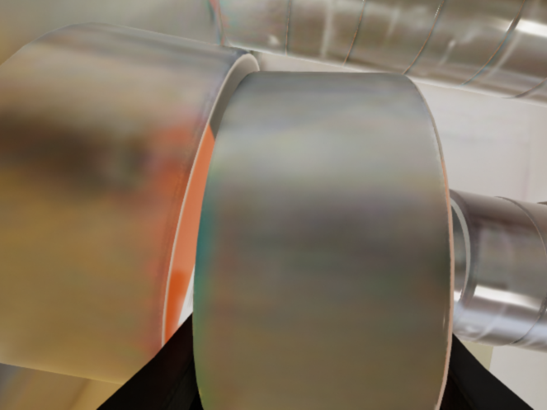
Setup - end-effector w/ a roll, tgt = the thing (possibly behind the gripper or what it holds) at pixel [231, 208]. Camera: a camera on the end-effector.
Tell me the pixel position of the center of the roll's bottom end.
(256, 229)

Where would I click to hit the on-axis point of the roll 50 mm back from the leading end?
(375, 237)

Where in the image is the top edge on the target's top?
(261, 76)

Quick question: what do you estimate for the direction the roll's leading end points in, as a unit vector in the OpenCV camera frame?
[-0.99, -0.05, 0.09]

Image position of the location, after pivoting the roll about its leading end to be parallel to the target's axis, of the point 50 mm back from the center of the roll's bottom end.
(370, 250)

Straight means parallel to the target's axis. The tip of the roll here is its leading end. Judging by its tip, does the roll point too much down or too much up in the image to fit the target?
down

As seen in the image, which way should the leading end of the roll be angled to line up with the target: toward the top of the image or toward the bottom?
top

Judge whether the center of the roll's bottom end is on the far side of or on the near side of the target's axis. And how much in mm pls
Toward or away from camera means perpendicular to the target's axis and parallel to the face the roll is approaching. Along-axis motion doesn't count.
Can't tell exactly from this view: somewhere between 2.0 mm to the near side and 9.0 mm to the far side. A closer look or another angle would help.

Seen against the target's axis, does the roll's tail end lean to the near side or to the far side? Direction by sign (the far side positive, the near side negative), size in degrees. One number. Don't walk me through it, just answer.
-8

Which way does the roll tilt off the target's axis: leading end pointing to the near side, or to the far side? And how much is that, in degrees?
far side, 8°

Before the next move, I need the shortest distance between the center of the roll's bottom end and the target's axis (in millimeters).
6.7 mm
